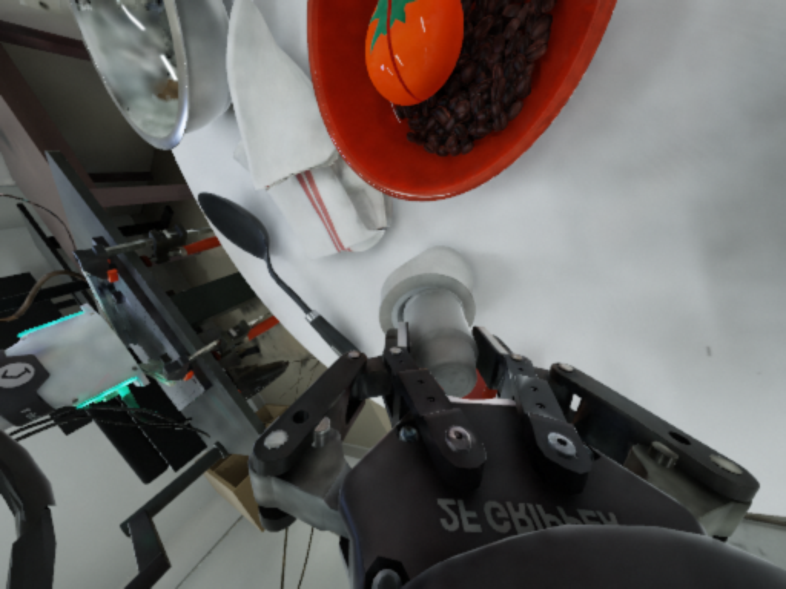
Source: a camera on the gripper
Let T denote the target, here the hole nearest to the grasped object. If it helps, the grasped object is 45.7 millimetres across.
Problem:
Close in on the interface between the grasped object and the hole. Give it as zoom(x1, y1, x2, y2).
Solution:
zoom(360, 240, 540, 420)
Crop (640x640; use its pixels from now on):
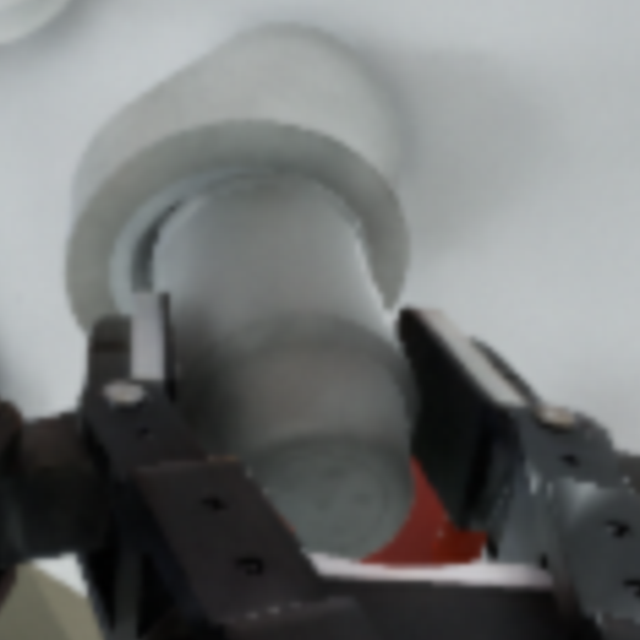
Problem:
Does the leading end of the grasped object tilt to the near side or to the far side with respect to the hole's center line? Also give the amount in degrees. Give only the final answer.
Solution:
7° to the far side
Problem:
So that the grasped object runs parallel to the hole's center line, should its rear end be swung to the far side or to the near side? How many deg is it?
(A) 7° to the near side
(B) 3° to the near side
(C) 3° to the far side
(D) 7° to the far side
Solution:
D
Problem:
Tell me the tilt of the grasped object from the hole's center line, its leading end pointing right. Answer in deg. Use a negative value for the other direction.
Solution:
0
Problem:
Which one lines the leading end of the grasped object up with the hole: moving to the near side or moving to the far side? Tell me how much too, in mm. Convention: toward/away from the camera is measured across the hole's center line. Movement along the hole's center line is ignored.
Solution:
3.4 mm to the far side
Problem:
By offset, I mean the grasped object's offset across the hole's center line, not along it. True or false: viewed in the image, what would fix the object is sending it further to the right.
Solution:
False
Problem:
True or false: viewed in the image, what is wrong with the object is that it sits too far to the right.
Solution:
True
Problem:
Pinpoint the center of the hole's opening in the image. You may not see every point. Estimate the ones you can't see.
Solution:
(235, 275)
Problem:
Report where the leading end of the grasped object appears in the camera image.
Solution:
(258, 265)
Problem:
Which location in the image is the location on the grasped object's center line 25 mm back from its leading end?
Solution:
(273, 328)
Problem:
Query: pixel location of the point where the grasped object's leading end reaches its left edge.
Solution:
(154, 286)
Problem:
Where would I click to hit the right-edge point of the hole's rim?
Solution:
(341, 253)
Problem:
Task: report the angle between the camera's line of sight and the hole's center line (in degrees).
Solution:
37
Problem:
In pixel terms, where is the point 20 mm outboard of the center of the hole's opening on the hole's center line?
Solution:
(247, 334)
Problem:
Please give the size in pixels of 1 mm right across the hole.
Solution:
4.6
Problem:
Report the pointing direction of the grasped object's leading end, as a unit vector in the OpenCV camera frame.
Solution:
[0.03, -0.41, 0.91]
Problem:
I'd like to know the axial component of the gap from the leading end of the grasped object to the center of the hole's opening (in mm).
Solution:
2.8
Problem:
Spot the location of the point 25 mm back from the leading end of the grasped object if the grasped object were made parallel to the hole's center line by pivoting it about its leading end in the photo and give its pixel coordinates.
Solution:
(277, 341)
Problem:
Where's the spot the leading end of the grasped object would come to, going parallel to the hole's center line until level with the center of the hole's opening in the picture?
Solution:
(256, 257)
